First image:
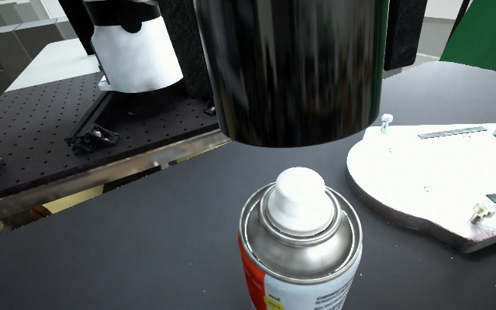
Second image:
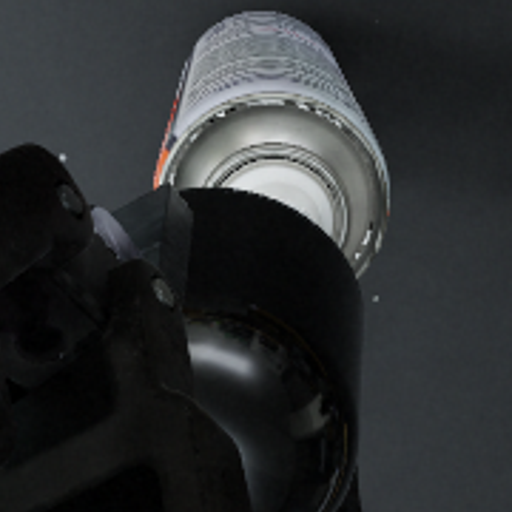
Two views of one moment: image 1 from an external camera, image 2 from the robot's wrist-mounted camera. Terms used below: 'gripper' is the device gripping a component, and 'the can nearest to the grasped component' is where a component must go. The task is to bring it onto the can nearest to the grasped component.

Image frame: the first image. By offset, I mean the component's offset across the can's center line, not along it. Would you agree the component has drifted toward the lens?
No

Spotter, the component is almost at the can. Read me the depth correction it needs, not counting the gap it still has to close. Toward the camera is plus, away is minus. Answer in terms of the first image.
+13.1 mm

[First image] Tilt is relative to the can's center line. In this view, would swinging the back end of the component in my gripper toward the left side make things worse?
Yes

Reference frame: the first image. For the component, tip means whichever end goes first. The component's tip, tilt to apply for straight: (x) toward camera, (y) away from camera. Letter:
y

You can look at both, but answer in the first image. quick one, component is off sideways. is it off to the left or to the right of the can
to the left

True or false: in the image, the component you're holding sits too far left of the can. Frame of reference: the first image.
True

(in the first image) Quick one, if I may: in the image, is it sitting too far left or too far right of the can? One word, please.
left
